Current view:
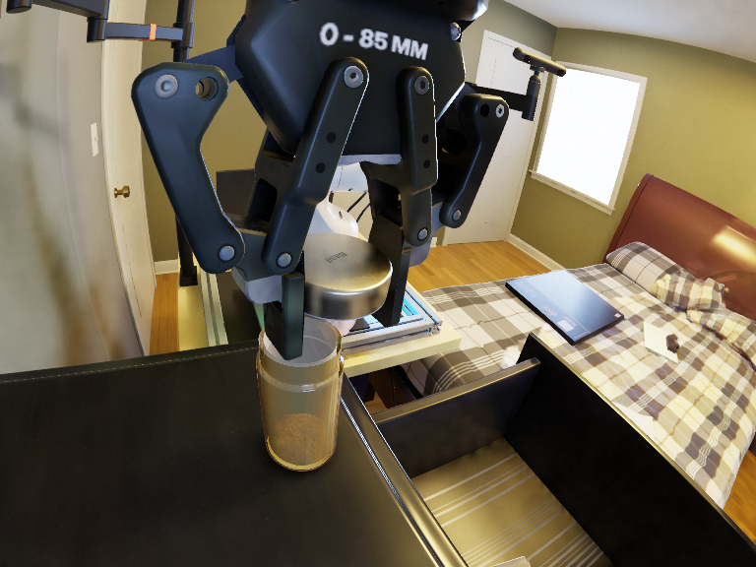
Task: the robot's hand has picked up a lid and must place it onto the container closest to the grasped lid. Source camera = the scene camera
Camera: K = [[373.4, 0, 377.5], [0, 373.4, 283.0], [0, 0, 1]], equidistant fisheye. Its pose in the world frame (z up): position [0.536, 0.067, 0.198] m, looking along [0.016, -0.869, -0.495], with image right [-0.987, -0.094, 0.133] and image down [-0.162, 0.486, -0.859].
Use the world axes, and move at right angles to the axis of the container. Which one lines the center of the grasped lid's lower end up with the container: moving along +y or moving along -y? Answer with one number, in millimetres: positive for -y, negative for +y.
4.0

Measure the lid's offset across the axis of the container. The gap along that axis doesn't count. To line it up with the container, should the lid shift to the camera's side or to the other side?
the other side

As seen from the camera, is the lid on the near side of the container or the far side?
near

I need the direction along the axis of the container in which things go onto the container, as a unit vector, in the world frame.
[0.00, 0.00, -1.00]

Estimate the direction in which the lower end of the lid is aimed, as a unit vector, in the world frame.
[0.06, -0.06, -1.00]

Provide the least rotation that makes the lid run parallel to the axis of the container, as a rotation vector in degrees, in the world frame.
[3, 3, 0]

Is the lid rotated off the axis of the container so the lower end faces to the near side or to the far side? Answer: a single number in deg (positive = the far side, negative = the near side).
4

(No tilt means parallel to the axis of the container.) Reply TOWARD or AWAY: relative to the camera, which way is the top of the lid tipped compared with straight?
TOWARD

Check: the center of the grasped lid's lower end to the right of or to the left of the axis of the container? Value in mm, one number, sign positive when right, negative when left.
12.8

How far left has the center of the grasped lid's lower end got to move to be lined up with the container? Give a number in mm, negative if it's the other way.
12.8

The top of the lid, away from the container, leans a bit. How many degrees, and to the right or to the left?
2° to the right

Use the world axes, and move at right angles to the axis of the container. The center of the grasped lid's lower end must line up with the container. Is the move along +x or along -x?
+x
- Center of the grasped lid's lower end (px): (332, 285)
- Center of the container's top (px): (300, 356)
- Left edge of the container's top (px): (257, 353)
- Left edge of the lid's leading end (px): (277, 280)
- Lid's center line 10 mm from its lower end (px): (335, 264)
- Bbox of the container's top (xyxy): [257, 330, 343, 387]
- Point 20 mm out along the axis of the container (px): (300, 323)
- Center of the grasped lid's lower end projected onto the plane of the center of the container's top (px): (326, 367)
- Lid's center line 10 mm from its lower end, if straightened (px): (334, 263)
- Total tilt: 5°
